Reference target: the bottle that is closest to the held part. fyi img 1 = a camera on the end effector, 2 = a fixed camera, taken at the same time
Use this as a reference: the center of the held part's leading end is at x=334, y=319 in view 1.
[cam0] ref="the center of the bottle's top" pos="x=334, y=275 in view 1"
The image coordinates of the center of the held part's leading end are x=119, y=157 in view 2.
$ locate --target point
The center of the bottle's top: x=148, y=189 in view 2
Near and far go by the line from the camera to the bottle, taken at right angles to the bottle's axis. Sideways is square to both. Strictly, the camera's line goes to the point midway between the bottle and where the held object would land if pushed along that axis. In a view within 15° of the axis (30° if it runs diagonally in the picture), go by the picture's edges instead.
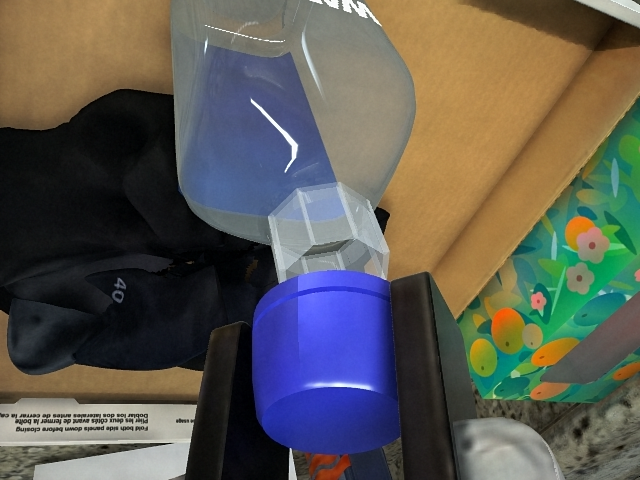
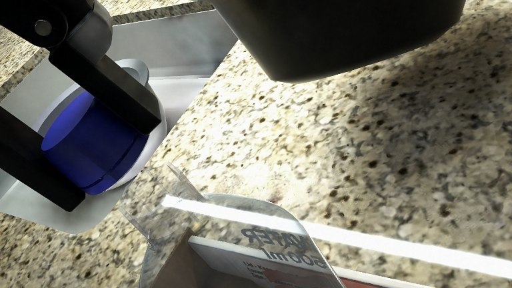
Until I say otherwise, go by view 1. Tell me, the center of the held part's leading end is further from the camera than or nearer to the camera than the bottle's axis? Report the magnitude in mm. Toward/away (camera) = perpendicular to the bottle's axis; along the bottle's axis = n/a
4.4 mm nearer
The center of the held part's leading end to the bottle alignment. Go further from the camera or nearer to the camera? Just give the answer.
further
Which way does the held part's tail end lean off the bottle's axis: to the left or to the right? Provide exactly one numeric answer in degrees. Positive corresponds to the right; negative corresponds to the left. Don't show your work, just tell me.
-11.7
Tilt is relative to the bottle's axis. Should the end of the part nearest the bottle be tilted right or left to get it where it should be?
left
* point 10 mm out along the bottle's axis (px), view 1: x=345, y=311
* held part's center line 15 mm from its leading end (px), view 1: x=335, y=388
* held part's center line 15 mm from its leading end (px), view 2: x=84, y=130
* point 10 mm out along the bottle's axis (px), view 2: x=131, y=171
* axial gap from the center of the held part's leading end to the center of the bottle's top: 14.2 mm
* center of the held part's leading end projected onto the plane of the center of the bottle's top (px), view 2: x=144, y=183
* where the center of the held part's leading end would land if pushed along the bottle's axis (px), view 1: x=319, y=266
